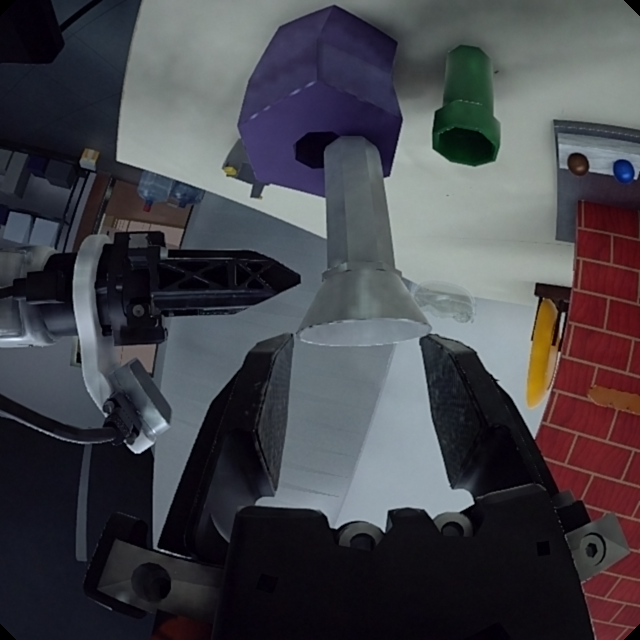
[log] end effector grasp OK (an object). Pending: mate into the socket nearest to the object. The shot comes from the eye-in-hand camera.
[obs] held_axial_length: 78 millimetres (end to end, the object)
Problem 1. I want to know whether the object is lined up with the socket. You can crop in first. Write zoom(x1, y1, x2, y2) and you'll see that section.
zoom(220, 110, 460, 350)
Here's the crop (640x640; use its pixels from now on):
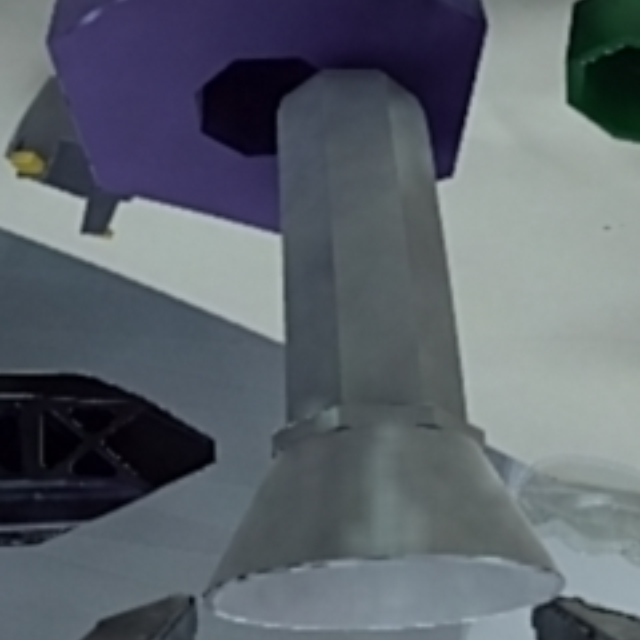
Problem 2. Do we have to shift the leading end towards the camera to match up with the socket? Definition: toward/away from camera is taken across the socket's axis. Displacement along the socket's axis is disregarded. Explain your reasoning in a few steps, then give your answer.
Leading end at (348, 114), socket at (270, 109)
Gap along the axis ≈ 0.6 mm
Pushed straight in, it lands at (348, 111)
Its miss has a component of 4.6 px away from the camera
Scale that way ≈ 4.15 px/mm
Offset = 4.6 / 4.15 = 1.1 mm
So: yes
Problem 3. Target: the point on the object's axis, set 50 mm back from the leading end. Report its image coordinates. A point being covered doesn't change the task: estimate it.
(372, 389)
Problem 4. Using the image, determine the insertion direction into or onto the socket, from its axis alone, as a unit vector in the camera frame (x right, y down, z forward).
[-0.01, -0.98, 0.21]
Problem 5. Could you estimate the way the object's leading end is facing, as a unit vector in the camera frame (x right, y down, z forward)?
[-0.01, -0.97, 0.24]
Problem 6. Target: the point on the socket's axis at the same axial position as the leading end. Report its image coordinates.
(270, 112)
